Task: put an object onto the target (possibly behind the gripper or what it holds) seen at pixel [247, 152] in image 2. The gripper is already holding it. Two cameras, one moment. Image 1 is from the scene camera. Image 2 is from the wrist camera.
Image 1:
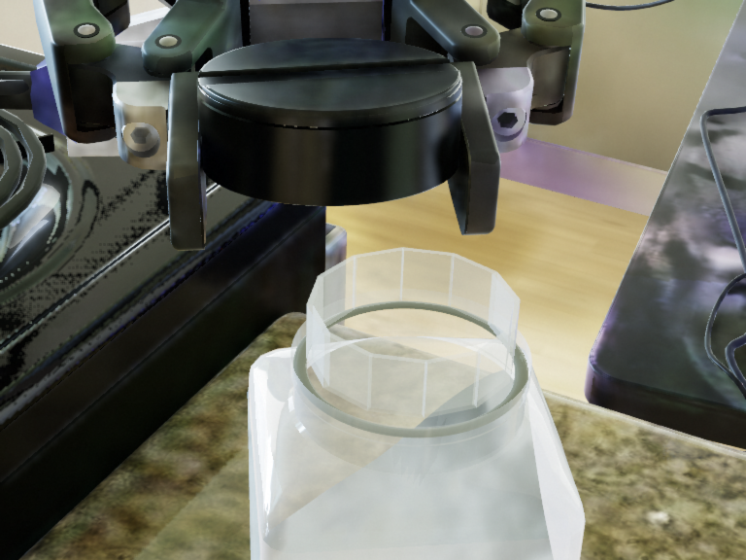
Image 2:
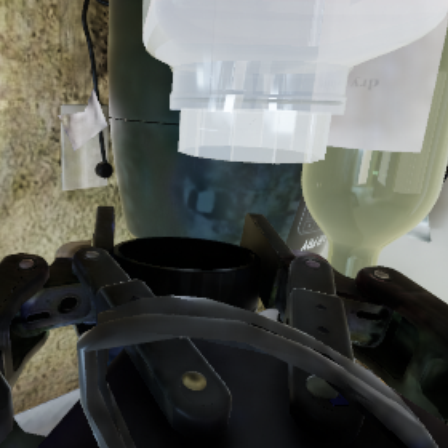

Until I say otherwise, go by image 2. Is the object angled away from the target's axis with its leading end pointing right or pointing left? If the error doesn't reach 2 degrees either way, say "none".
none
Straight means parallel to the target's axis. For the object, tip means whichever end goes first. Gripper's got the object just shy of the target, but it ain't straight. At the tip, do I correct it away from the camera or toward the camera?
Toward
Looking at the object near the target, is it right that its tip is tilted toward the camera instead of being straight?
No
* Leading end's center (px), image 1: (330, 159)
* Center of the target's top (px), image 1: (414, 301)
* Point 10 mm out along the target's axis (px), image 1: (416, 264)
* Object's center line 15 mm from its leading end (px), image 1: (330, 91)
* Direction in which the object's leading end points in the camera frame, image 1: [0.00, 0.91, 0.41]
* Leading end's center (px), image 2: (184, 251)
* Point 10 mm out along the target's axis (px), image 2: (245, 180)
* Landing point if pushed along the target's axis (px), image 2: (191, 151)
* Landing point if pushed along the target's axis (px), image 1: (328, 307)
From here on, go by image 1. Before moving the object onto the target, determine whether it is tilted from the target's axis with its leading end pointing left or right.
Right
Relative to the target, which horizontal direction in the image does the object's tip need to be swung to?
Left
